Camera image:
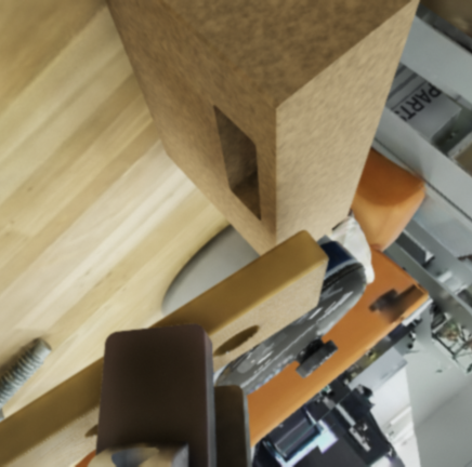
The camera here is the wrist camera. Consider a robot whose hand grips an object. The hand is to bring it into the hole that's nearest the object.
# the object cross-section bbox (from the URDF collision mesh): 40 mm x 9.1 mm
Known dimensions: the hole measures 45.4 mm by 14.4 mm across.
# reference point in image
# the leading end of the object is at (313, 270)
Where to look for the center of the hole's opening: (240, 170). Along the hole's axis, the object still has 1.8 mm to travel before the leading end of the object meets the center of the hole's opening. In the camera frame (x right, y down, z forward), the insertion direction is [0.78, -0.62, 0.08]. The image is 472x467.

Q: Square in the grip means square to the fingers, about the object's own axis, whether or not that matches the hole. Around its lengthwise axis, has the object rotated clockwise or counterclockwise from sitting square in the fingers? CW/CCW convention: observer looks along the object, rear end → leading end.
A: clockwise
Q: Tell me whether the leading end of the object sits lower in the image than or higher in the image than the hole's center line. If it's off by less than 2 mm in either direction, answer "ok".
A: lower
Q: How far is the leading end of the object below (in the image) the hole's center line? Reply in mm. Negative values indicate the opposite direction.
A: 31
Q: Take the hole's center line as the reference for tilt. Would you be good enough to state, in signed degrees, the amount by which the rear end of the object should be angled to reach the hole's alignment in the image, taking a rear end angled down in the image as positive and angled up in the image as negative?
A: +7°
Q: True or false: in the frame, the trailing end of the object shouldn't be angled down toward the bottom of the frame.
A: False
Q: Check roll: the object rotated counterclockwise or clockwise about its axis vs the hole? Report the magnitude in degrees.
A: counterclockwise, 2°
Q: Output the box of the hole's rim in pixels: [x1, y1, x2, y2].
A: [212, 102, 261, 222]
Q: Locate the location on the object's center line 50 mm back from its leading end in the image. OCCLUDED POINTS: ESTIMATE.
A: (145, 378)
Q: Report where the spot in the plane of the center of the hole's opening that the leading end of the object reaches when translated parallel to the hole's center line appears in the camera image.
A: (318, 265)
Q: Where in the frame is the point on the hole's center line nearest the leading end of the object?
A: (234, 175)
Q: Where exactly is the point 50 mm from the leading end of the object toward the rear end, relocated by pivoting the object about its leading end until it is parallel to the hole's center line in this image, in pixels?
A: (159, 398)
